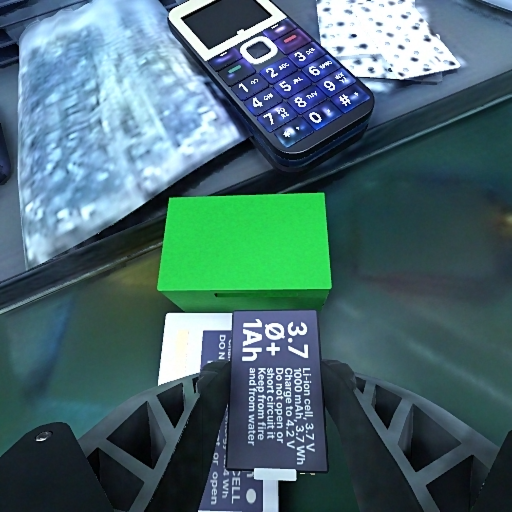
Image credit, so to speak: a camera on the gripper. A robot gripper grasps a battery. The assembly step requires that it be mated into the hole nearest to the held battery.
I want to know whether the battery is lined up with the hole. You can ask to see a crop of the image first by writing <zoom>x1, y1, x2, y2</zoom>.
<zoom>150, 160, 460, 470</zoom>
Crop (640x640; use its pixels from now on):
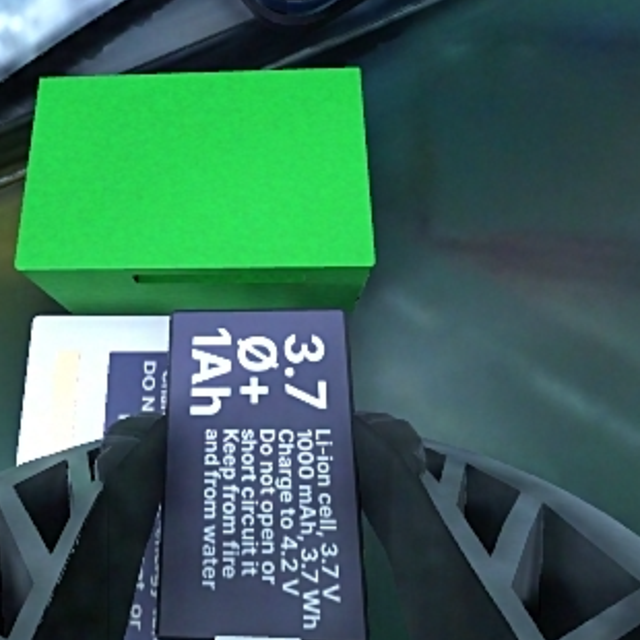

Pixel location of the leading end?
(257, 311)

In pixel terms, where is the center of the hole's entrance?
(218, 278)

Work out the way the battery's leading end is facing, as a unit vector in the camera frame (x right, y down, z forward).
[0.01, -0.90, 0.44]

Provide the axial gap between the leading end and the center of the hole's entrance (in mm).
7.4 mm

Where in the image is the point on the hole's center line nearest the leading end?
(217, 316)

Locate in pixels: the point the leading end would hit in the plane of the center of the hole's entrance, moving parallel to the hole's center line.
(257, 272)

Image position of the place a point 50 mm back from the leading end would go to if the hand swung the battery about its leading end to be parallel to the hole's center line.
(260, 626)

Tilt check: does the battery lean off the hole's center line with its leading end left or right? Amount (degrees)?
0 deg

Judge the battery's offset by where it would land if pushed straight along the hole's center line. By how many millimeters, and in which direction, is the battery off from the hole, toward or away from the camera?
4.7 mm toward the camera

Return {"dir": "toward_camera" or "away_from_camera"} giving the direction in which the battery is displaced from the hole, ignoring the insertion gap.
{"dir": "toward_camera"}

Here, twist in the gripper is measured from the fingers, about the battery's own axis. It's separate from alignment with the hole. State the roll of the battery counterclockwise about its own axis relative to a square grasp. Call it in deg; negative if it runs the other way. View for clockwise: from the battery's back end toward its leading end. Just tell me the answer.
+2

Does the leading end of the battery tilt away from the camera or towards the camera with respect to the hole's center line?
away

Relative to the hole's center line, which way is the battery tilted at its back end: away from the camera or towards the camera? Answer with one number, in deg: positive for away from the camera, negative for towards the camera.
-3
